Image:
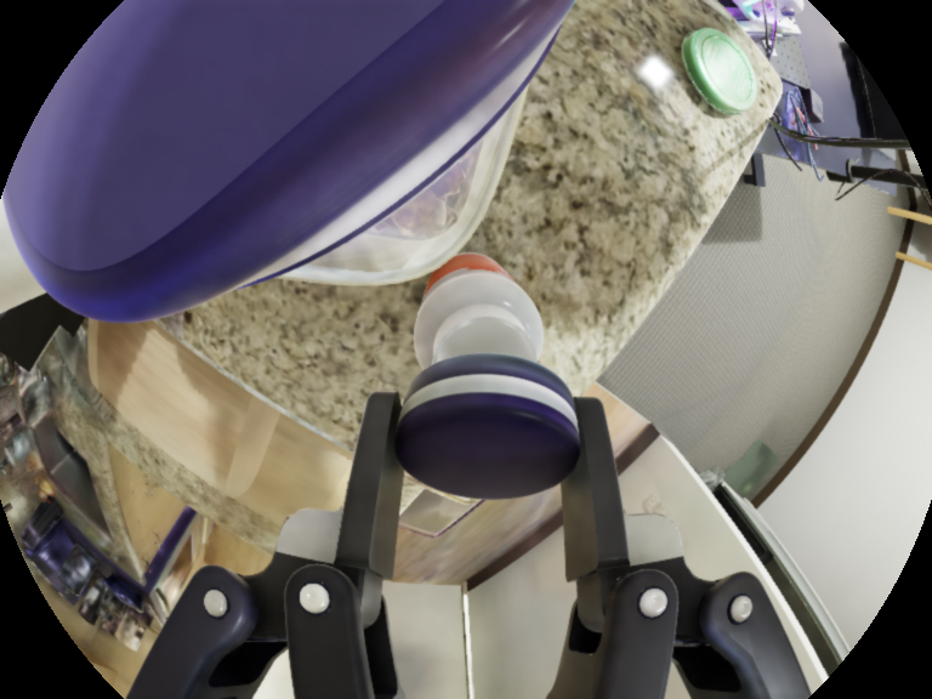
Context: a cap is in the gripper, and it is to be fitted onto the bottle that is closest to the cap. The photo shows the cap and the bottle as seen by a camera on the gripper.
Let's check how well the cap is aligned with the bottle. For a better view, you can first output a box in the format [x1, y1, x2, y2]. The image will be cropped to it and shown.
[320, 220, 660, 560]
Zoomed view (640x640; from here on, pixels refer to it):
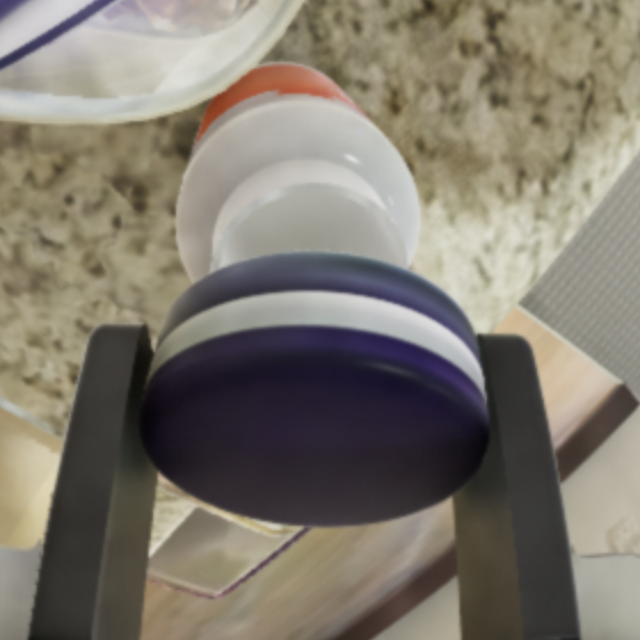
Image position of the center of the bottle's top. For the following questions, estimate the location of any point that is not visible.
[310, 278]
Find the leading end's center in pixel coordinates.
[317, 362]
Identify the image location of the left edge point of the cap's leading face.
[167, 367]
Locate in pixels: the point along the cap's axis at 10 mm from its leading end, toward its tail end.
[313, 431]
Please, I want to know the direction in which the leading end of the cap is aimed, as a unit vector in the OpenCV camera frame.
[0.09, -0.68, 0.72]
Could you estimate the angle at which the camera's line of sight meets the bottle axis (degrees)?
26.7
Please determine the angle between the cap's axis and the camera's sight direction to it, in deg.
53.9
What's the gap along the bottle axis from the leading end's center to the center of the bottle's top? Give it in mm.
30.3 mm
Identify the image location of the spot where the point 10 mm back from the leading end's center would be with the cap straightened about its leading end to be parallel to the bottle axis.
[327, 411]
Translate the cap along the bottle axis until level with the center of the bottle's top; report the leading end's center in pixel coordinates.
[297, 262]
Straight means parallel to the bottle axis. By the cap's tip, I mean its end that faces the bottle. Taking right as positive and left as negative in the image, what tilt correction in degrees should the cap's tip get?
-11.7°
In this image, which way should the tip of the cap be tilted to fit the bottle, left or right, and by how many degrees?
Left, 11.7 degrees
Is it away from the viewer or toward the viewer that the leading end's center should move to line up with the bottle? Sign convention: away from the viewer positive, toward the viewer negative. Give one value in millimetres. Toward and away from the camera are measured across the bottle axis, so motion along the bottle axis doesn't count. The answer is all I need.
+3.4
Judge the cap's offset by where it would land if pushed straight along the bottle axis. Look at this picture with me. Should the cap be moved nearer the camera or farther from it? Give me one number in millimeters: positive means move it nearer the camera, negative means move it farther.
-3.4 mm
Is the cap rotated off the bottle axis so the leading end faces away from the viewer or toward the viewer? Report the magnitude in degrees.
18.6° toward
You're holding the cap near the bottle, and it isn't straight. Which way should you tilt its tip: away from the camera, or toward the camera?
away
